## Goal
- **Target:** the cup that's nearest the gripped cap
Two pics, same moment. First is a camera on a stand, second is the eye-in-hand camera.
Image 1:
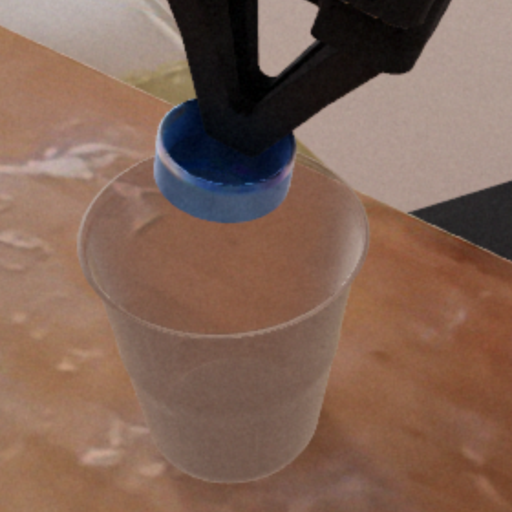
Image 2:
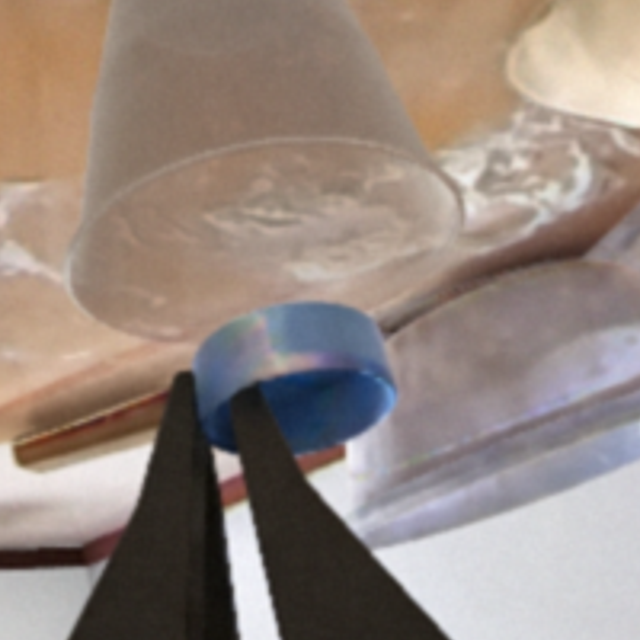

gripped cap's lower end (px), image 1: (222, 176)
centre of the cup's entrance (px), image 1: (225, 229)
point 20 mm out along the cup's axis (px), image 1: (222, 169)
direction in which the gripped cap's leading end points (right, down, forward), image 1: [-0.18, 0.74, 0.65]
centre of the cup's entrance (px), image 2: (267, 263)
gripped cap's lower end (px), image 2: (287, 353)
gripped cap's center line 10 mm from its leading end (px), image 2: (297, 404)
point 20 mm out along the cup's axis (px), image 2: (287, 365)
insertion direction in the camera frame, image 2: [-0.20, -0.92, 0.33]
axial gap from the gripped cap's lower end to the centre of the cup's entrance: 17.9 mm
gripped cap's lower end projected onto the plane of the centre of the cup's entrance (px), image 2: (270, 262)
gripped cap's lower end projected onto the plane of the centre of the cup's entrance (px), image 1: (225, 230)
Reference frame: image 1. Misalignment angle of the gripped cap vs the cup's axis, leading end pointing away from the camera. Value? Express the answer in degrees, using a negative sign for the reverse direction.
3.9
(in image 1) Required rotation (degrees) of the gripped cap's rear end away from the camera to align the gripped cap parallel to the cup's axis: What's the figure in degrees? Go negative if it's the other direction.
3.9
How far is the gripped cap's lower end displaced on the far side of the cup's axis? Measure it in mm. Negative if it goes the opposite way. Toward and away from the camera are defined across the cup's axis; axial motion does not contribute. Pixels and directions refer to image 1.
-0.4
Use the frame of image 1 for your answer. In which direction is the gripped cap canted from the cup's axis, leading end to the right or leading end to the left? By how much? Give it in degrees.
8.1° left
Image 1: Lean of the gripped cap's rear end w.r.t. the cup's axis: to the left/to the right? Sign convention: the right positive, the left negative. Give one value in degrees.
8.1
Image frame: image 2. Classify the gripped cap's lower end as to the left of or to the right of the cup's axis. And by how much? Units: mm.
0.4 mm right
